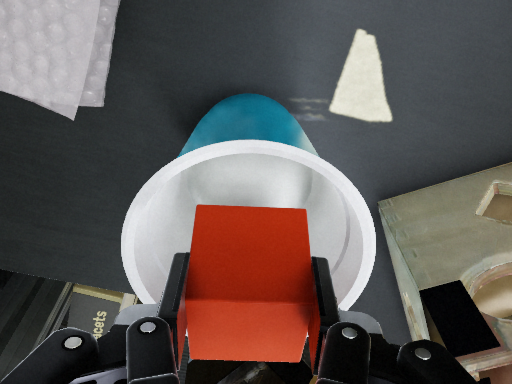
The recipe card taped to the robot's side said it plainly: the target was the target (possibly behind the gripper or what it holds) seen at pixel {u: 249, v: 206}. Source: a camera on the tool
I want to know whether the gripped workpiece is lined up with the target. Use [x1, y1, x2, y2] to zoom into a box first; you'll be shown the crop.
[120, 130, 340, 350]
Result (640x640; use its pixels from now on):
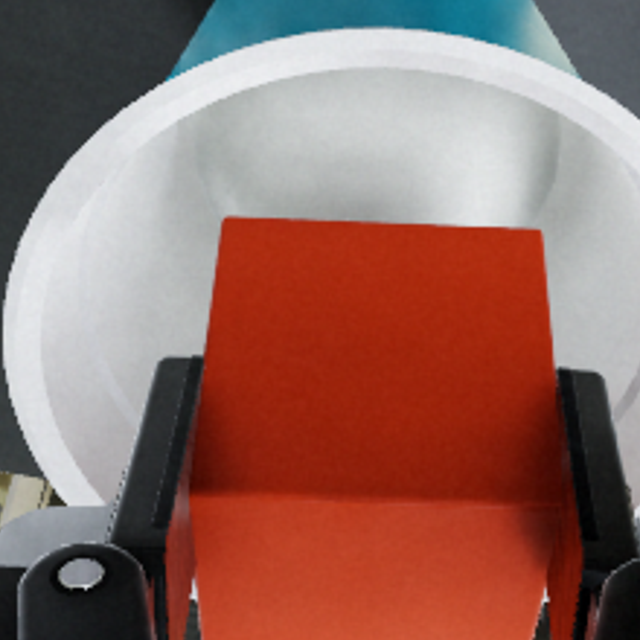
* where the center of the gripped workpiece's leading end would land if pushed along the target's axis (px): [376, 230]
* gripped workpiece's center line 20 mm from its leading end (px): [374, 434]
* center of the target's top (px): [377, 221]
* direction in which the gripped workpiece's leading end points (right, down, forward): [0.01, -0.71, 0.70]

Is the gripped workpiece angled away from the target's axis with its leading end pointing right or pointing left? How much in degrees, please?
1 degree right

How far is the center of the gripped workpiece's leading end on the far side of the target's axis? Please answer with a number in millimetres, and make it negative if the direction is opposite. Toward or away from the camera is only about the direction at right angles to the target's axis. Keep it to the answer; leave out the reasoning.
1.6

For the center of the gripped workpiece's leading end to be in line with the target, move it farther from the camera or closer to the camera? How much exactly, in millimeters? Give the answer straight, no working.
1.6 mm closer
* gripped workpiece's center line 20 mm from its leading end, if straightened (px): [377, 404]
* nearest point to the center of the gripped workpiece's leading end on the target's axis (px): [377, 311]
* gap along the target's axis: 26.2 mm

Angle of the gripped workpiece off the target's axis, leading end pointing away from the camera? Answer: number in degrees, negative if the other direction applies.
-17

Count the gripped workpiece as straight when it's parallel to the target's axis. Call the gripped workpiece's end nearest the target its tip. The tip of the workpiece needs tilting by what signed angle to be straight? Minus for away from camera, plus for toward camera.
-17°

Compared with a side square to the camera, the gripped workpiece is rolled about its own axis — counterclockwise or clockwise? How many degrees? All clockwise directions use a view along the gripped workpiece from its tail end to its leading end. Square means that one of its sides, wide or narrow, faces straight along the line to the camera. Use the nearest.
1 degree clockwise
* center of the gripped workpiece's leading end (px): [376, 320]
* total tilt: 17 degrees
